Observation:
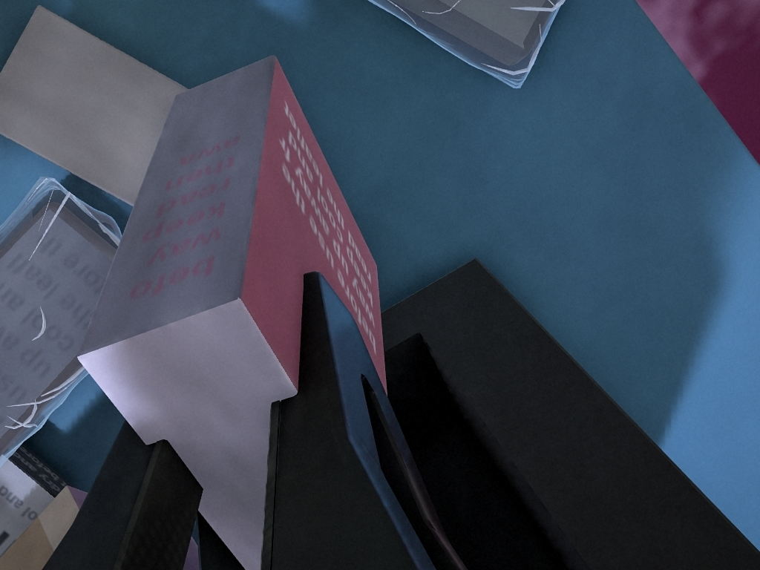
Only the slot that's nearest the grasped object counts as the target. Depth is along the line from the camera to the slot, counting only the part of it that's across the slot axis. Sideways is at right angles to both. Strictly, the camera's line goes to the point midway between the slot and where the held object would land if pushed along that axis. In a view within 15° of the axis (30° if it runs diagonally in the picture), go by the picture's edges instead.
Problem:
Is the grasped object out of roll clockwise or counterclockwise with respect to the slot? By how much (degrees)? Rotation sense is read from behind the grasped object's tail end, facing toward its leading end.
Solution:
Clockwise, 17.3°

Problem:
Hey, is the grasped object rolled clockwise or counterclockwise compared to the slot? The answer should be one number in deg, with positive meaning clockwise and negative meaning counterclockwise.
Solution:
17.3

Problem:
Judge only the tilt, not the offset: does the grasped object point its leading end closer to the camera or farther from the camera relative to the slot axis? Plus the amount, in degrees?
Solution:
Closer, 1.2°

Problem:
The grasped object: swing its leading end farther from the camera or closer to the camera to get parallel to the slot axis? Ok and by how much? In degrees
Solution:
Farther, 1.2°

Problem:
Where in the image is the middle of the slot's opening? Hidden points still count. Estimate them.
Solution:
[438, 466]

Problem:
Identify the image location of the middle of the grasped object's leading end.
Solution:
[334, 402]

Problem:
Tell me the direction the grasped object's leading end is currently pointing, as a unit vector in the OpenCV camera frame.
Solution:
[0.37, 0.75, 0.55]

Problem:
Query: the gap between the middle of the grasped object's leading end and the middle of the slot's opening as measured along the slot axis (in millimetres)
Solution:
26.6 mm

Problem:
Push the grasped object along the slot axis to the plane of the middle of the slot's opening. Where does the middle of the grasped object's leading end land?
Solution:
[393, 496]
